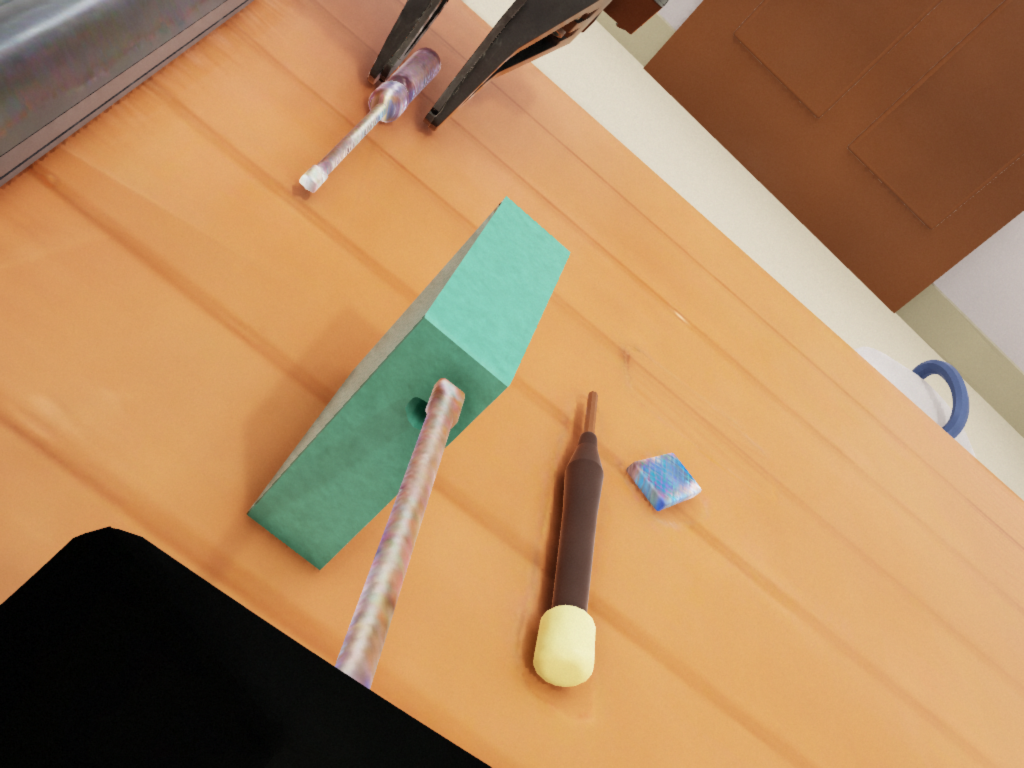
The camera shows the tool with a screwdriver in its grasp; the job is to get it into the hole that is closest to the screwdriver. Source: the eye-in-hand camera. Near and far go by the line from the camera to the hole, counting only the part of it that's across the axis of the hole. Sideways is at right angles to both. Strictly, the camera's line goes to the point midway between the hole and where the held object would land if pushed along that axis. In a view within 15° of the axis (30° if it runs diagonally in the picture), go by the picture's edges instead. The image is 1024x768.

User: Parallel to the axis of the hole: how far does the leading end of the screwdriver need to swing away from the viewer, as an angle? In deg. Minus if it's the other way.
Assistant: -8

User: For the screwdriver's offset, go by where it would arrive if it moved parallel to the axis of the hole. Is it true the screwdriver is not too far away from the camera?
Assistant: Yes

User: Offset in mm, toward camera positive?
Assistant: 10 mm

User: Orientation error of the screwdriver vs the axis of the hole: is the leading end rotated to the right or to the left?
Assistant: Left

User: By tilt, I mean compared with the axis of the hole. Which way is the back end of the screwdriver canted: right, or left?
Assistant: It's canted right.
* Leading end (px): (450, 389)
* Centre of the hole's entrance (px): (423, 416)
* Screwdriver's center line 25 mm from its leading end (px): (424, 465)
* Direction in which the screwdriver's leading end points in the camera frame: [0.09, -0.42, 0.90]
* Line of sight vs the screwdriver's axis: 27°
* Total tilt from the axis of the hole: 10°
